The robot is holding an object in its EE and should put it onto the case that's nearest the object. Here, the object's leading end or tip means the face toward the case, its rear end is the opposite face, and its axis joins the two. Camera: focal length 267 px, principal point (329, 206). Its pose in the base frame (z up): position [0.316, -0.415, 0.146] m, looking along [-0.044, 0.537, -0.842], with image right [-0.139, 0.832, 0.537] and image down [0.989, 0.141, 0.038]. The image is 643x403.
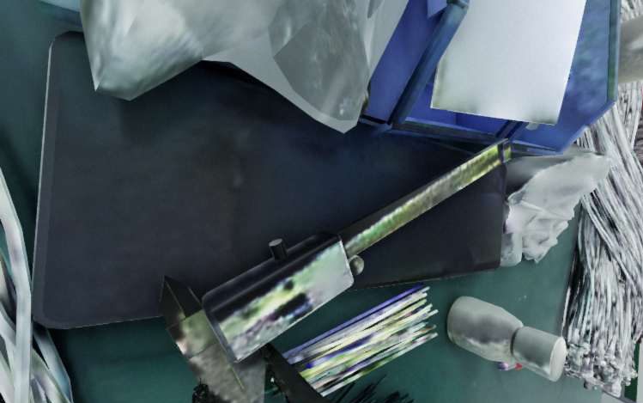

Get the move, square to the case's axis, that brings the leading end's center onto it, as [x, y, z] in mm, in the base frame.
[-4.3, 0.0, 0.0]
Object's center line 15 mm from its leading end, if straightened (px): (420, 216)
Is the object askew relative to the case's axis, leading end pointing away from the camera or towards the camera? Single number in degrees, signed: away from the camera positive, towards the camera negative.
1
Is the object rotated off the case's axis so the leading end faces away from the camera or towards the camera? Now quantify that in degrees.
Away, 1 degree
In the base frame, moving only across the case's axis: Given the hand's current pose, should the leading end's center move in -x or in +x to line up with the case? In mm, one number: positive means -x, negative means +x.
4.3
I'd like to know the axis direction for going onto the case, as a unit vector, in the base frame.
[0.00, 0.00, -1.00]
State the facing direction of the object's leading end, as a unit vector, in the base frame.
[-0.09, 0.01, -1.00]
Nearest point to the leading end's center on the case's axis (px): (400, 207)
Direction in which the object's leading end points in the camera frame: [-0.52, -0.13, 0.85]
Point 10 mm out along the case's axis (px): (398, 207)
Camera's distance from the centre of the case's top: 17.2 cm
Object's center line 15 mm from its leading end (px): (419, 219)
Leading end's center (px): (399, 214)
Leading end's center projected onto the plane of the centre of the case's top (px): (386, 213)
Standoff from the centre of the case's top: 11.0 mm
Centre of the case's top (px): (386, 207)
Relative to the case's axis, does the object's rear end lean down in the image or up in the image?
Down
